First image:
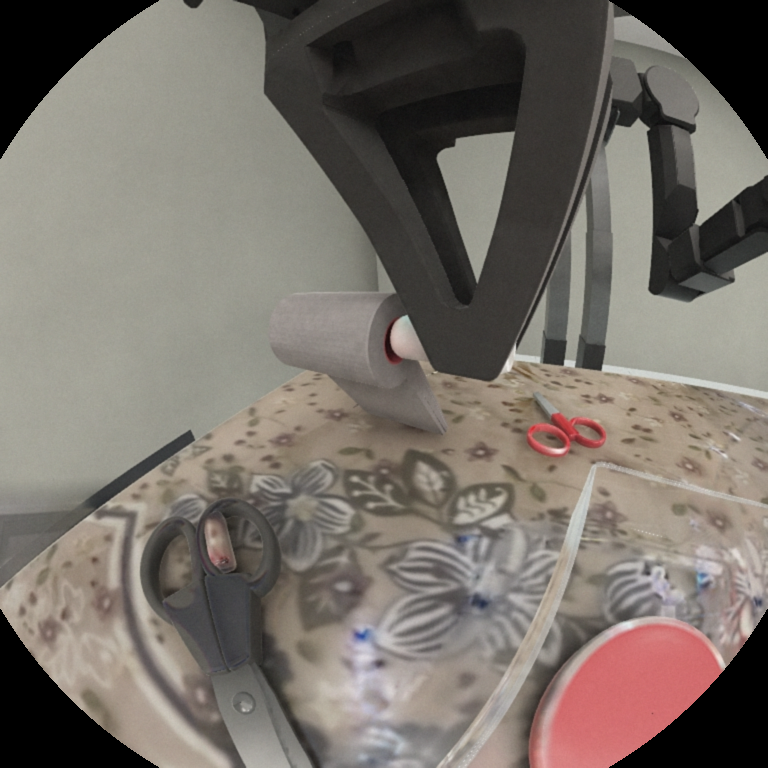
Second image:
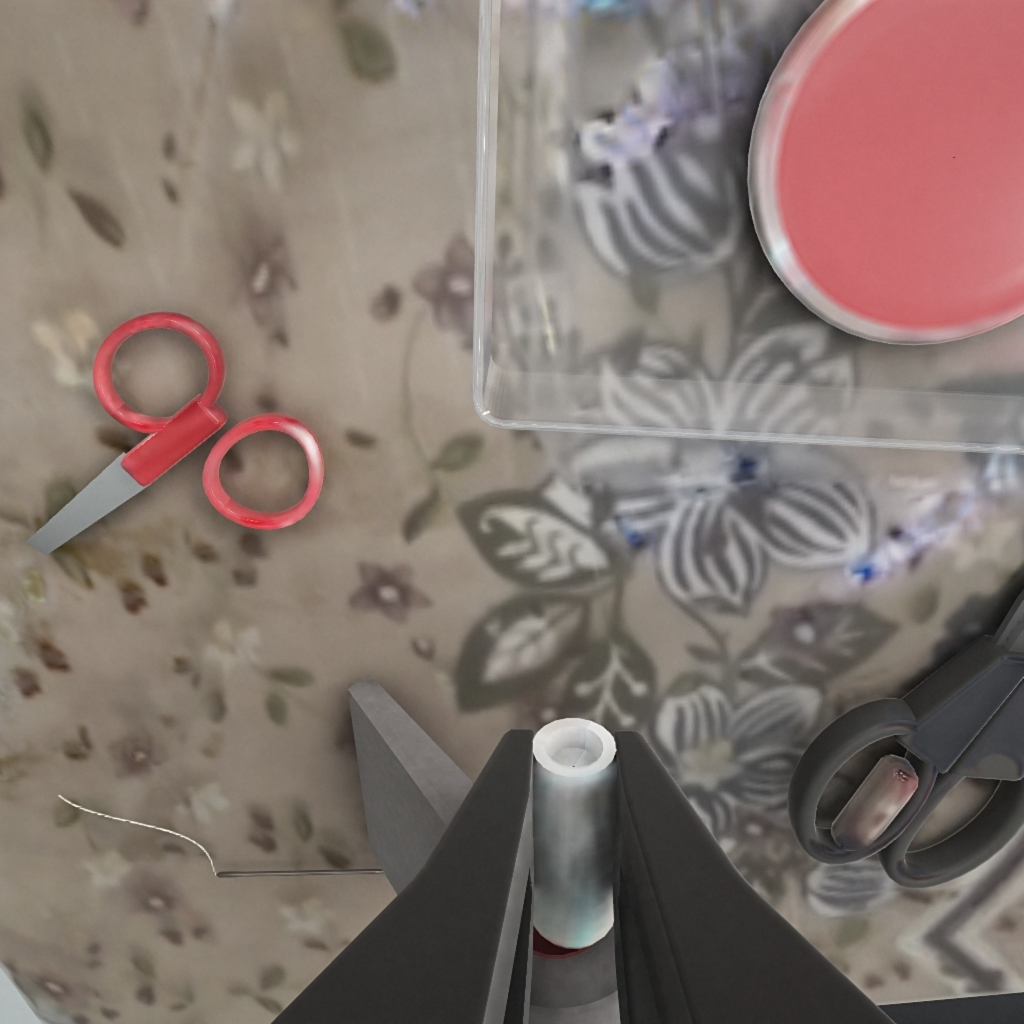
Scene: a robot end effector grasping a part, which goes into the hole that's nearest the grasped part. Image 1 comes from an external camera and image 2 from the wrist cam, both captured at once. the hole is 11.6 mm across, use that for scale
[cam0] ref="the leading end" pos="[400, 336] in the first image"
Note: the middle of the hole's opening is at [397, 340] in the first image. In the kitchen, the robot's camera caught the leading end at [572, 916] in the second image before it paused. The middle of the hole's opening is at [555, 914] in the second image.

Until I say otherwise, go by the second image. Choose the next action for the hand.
Move the part 2.1 mm left and 2.0 mm away from the camera. Then guide it straight in.
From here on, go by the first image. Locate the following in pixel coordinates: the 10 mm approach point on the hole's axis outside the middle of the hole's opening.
[431, 345]
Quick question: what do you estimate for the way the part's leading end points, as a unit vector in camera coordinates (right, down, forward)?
[-0.81, -0.18, 0.55]
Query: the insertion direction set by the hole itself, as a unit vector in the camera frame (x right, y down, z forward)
[-0.82, -0.18, 0.55]
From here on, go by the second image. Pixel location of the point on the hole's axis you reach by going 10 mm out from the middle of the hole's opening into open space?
[554, 859]
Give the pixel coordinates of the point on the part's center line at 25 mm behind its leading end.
[573, 768]
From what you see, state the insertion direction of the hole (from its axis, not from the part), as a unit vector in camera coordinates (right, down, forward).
[0.03, 0.88, 0.47]
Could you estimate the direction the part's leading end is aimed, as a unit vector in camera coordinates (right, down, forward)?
[0.02, 0.88, 0.48]
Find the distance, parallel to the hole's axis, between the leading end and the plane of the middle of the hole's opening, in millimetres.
2.4 mm
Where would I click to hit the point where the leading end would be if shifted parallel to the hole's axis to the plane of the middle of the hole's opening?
[571, 928]
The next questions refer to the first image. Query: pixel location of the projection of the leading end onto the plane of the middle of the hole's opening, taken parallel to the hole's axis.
[392, 335]
